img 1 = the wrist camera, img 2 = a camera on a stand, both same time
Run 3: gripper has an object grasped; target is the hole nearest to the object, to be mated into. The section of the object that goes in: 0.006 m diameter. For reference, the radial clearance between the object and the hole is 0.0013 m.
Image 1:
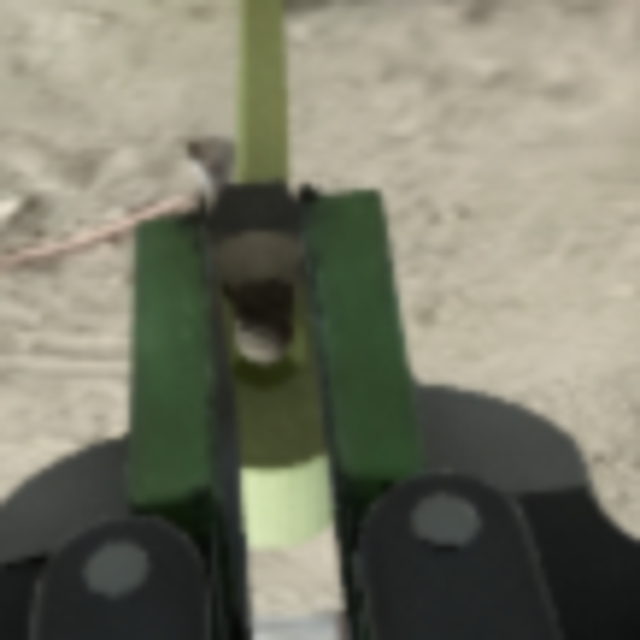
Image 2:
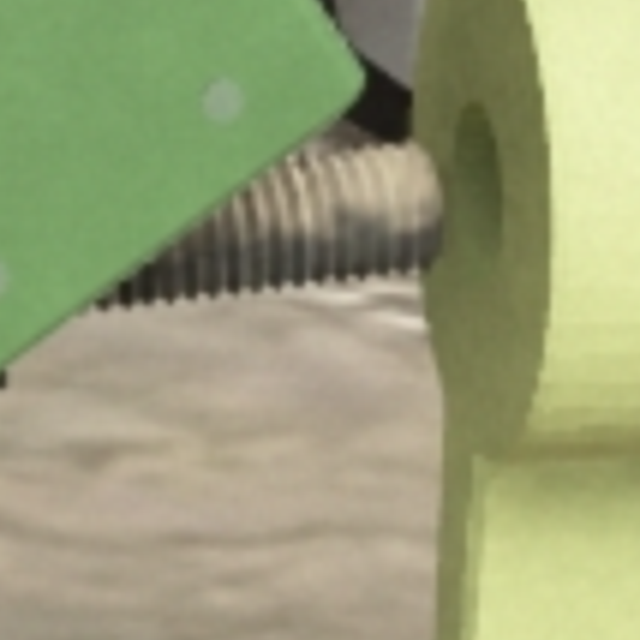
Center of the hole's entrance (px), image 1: [264, 346]
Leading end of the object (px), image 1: [264, 335]
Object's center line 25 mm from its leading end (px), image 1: [256, 230]
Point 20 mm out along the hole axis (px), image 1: [261, 282]
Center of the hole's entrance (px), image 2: [476, 196]
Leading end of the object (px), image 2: [429, 205]
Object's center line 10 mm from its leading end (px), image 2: [216, 231]
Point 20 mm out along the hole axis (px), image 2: [42, 211]
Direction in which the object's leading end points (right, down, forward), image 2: [0.95, -0.18, 0.24]
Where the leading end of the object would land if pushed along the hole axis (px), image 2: [475, 203]
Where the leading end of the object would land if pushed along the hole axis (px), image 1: [264, 342]
